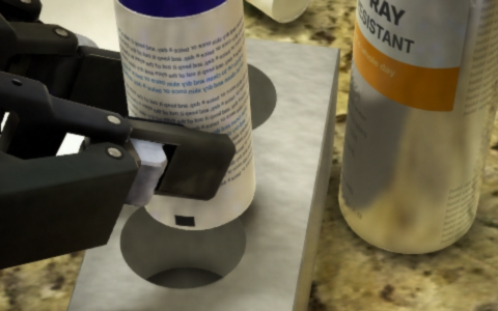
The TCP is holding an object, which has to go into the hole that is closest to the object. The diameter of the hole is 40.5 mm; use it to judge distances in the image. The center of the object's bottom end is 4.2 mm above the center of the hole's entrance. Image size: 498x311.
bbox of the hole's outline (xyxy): [119, 194, 246, 288]
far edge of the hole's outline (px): (182, 194)
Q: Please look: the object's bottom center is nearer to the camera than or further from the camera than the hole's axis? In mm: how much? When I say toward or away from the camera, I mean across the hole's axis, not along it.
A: further, 15.2 mm
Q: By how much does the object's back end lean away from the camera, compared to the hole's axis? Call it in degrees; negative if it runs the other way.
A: 6
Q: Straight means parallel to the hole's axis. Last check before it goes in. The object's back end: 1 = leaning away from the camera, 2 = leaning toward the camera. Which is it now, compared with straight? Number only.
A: 1
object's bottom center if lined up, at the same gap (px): (183, 231)
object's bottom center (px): (198, 196)
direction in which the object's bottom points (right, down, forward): [0.04, 0.74, 0.67]
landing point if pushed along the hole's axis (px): (198, 204)
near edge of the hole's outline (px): (184, 288)
